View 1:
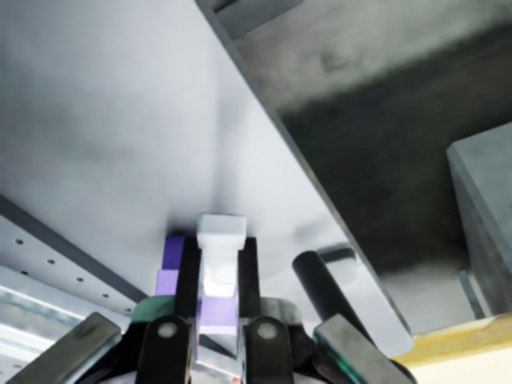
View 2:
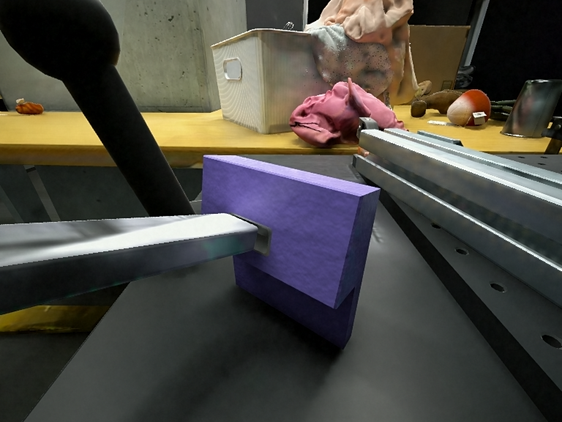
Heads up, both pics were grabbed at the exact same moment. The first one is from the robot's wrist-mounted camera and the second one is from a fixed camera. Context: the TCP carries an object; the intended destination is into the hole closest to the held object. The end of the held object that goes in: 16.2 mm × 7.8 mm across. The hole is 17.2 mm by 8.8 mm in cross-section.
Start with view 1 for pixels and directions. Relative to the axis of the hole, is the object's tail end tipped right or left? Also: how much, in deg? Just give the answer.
1 degree left
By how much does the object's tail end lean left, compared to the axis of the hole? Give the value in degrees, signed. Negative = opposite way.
+1
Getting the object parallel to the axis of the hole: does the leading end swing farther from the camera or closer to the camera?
Closer
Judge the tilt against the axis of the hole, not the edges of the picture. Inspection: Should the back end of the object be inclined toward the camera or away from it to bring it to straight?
The back end should be inclined 9° away from the camera.
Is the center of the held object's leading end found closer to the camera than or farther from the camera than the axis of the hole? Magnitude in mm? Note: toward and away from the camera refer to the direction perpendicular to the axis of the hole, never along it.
0.3 mm closer
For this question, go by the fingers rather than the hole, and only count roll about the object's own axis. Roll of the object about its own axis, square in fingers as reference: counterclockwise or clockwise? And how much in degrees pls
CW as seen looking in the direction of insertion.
0 degrees
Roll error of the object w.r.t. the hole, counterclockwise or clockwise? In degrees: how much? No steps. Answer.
0 degrees
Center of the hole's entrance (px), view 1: [215, 288]
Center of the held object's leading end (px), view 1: [219, 289]
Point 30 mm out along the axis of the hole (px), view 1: [217, 270]
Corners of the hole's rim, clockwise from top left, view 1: [201, 280], [230, 281], [230, 296], [200, 295]
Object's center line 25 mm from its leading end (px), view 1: [220, 281]
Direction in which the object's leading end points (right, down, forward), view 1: [-0.09, 0.37, 0.92]
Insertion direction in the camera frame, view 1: [-0.11, 0.51, 0.85]
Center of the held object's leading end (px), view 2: [241, 230]
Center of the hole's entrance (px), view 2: [247, 233]
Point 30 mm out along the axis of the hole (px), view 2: [161, 264]
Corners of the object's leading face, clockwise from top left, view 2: [226, 212], [261, 226], [256, 249], [222, 233]
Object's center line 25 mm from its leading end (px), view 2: [174, 239]
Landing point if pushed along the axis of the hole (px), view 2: [242, 229]
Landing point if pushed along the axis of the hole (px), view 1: [219, 289]
